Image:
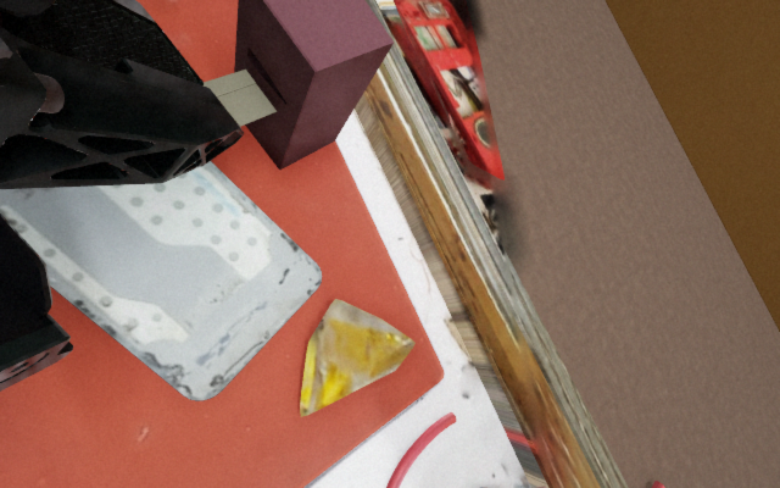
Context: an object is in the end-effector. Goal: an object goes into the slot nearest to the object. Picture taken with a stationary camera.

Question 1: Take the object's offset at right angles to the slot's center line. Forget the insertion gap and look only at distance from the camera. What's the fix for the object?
Move it toward the camera.

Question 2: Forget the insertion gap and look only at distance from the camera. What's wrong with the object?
Too far from the camera.

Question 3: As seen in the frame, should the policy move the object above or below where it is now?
Above

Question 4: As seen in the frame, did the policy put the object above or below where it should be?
Below
